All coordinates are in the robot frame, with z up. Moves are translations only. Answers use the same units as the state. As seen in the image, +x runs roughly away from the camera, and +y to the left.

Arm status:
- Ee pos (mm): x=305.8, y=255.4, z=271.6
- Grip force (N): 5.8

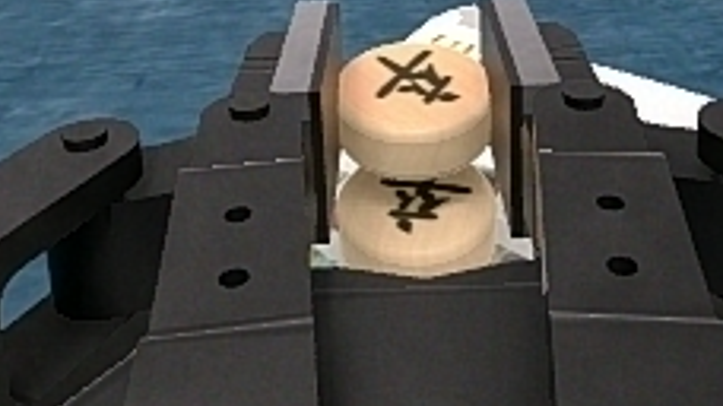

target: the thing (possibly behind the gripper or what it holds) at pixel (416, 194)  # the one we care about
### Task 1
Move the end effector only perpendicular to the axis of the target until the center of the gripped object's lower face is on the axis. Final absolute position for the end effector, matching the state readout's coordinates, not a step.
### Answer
x=299.8, y=254.9, z=271.6

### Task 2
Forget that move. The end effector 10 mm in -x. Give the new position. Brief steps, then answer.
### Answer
Now at x=305.8, y=255.4, z=271.6
Move by x=-10.0, y=0.0, z=0.0
x: 305.8 - 10.0 = 295.8
y: 255.4 + 0.0 = 255.4
z: 271.6 + 0.0 = 271.6
=> x=295.8, y=255.4, z=271.6
